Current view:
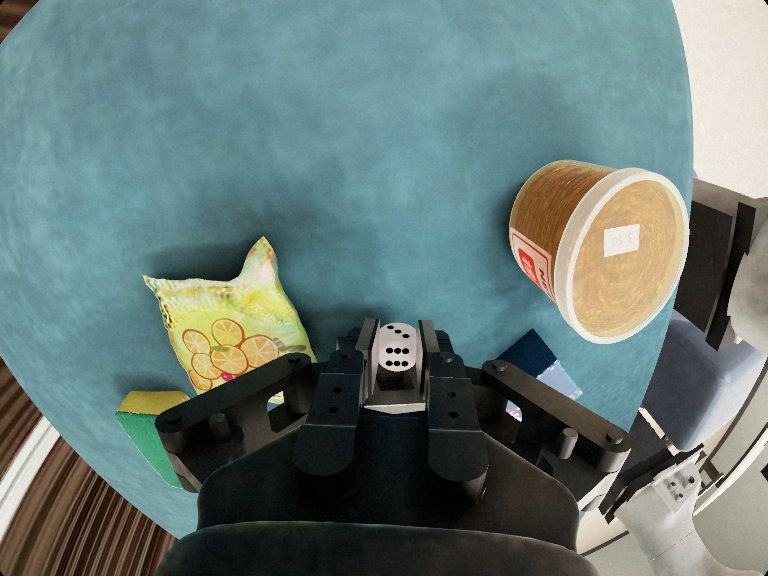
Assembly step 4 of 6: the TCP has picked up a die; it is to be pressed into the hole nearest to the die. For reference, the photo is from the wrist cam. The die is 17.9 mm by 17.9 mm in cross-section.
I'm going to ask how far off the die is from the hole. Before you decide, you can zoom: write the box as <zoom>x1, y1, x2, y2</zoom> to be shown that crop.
<zoom>350, 320, 450, 420</zoom>
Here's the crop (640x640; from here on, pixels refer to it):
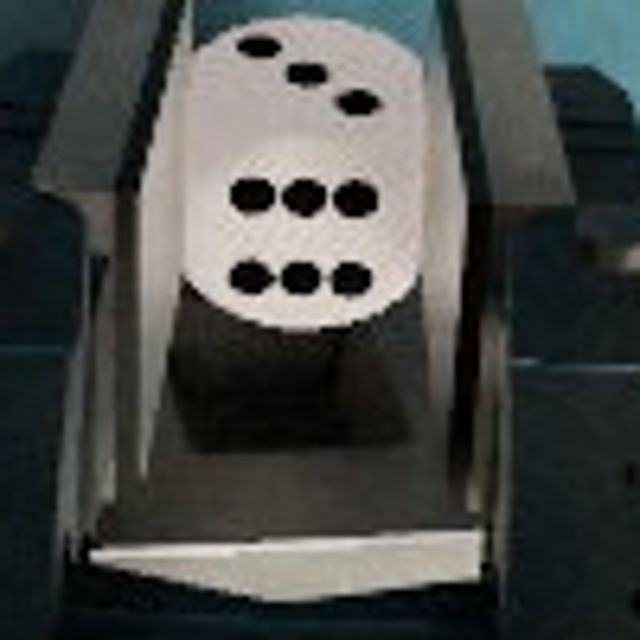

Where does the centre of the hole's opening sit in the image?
[278, 372]

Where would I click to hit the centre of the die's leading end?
[299, 261]

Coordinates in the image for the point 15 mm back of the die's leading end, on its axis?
[306, 105]

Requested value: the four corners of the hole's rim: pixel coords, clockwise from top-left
[146, 300], [358, 297], [417, 445], [189, 455]

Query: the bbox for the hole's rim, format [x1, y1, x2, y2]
[146, 297, 417, 455]

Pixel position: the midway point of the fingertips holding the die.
[306, 152]

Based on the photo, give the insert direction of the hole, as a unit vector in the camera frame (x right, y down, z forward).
[-0.15, 0.89, 0.43]

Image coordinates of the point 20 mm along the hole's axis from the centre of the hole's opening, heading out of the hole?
[322, 177]

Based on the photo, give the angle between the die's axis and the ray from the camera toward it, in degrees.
53°

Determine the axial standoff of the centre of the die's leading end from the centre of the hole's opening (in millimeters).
10 mm

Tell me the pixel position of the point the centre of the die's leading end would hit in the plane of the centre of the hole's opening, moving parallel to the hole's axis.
[278, 354]

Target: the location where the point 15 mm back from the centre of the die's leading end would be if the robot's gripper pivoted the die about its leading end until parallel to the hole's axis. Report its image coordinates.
[333, 108]

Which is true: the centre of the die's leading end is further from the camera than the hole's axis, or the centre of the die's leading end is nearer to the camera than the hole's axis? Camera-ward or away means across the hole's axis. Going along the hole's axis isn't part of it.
Further

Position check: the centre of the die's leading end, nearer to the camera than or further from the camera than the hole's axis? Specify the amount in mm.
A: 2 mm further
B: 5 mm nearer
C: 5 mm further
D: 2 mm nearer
A

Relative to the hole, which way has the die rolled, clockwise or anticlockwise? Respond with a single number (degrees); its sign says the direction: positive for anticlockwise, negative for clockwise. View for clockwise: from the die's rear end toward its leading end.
-14

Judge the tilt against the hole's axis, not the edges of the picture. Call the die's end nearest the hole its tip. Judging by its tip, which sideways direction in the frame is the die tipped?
Right

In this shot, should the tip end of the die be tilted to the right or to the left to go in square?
It should be tilted to the left.
